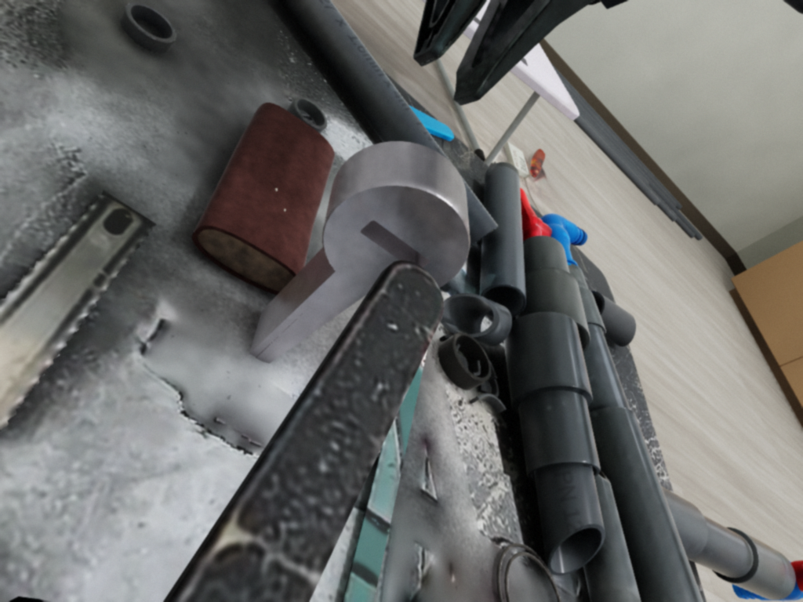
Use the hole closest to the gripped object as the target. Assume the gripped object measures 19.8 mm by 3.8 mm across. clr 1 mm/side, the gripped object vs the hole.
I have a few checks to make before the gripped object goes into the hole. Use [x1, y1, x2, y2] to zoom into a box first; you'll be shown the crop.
[240, 130, 620, 510]
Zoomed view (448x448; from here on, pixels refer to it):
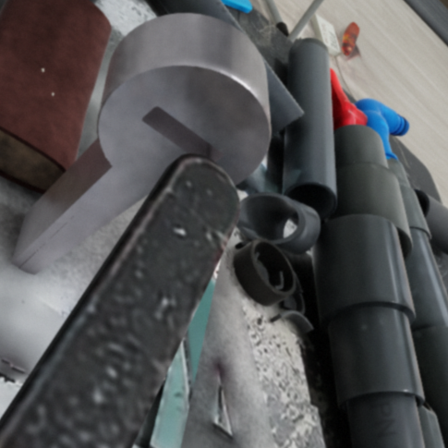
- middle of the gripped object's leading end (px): (216, 169)
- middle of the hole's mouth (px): (183, 137)
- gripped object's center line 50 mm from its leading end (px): (128, 327)
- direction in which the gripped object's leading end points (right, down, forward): [0.34, -0.59, 0.73]
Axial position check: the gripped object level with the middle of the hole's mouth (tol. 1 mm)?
no
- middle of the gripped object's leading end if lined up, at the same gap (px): (182, 160)
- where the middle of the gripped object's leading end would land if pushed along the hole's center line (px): (216, 147)
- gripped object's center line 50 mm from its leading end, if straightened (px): (214, 360)
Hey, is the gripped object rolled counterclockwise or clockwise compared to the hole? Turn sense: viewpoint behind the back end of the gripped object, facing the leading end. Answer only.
counterclockwise
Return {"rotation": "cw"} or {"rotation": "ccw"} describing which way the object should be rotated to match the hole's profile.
{"rotation": "cw"}
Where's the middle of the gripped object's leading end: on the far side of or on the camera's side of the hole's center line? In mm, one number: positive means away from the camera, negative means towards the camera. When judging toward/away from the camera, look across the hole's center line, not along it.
2.7
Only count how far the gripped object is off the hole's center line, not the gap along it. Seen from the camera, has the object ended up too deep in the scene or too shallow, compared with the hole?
Too deep
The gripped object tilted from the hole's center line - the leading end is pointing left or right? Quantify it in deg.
right, 18°
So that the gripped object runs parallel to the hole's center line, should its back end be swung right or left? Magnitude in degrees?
right, 18°
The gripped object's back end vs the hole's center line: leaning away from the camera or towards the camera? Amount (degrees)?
towards, 7°
